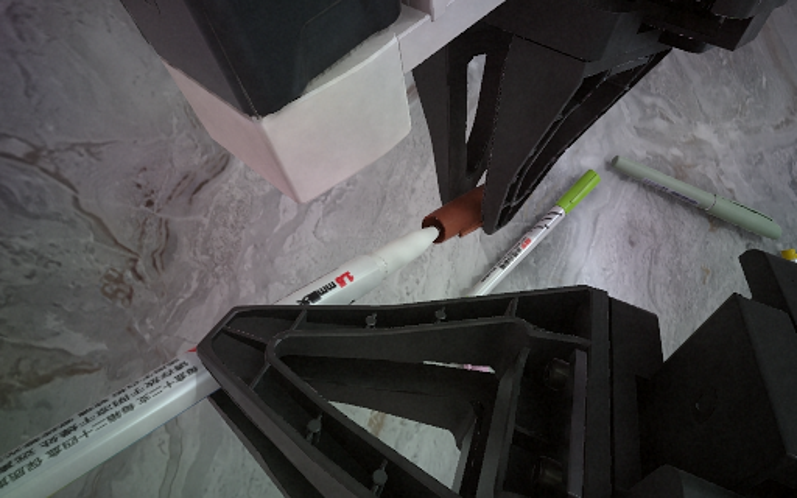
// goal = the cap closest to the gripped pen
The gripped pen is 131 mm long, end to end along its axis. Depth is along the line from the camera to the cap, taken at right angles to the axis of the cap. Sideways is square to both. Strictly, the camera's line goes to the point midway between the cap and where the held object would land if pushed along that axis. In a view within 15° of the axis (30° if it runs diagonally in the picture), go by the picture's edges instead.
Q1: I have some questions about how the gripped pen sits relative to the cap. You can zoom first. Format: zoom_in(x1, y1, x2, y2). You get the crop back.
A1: zoom_in(390, 130, 550, 290)
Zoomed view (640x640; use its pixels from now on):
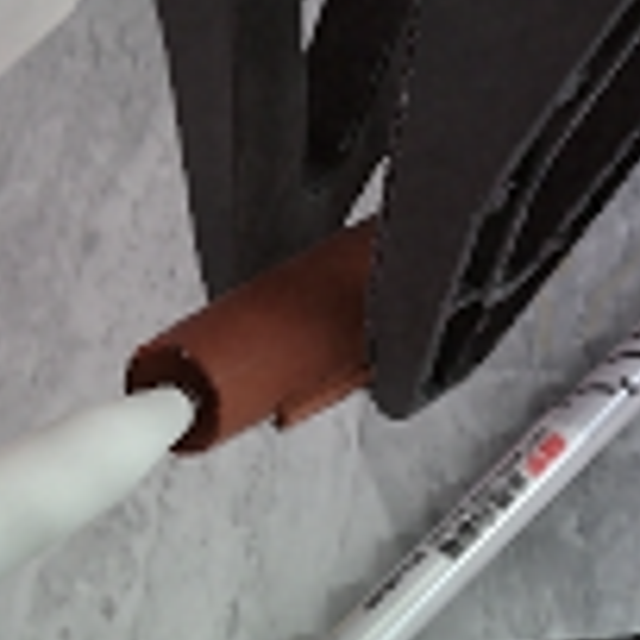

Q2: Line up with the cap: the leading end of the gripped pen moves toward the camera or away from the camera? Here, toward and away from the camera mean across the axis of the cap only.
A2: Away

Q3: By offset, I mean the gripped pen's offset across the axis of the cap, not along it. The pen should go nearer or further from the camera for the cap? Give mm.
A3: Further, 9.8 mm.

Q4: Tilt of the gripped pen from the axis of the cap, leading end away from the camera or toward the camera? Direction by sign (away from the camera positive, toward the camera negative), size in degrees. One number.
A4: 0
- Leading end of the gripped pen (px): [193, 396]
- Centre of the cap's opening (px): [171, 399]
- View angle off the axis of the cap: 45°
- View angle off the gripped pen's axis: 45°
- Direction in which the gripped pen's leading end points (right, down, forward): [0.66, -0.39, 0.64]
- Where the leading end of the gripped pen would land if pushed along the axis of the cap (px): [249, 364]
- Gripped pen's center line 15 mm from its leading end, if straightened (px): [69, 469]
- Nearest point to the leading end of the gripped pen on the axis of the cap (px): [116, 432]
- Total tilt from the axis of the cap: 1°
